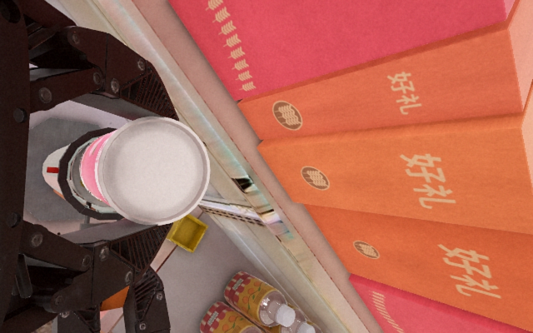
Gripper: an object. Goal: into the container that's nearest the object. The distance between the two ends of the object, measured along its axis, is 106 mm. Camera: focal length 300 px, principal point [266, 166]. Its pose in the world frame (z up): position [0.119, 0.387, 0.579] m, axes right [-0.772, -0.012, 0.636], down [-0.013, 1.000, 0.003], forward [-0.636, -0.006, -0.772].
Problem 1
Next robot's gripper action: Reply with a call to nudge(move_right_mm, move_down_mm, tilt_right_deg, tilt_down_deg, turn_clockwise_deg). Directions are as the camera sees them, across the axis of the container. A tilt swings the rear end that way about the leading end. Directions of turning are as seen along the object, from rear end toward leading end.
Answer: nudge(-5.0, 5.0, 3, 0, 0)
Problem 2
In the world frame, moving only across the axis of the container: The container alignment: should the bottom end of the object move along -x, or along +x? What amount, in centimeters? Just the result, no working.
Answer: 0.5 cm +x
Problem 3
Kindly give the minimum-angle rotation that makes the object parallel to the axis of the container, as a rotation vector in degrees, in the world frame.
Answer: [0, -3, 0]
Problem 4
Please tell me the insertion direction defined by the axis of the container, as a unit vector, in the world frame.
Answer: [0.00, 0.00, -1.00]
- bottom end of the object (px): [121, 168]
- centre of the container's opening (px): [114, 174]
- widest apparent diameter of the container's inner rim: 85 px
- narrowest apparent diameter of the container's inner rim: 77 px
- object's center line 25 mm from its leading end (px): [128, 168]
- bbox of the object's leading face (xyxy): [79, 132, 158, 204]
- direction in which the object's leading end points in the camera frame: [-0.60, -0.01, 0.80]
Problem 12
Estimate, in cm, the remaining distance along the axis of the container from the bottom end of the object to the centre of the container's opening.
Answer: Can't tell exactly from nearly end-on: probably 0 to 0.9 cm. A look from the side would help.
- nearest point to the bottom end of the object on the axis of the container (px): [115, 174]
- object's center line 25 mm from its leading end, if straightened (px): [129, 168]
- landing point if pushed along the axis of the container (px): [120, 168]
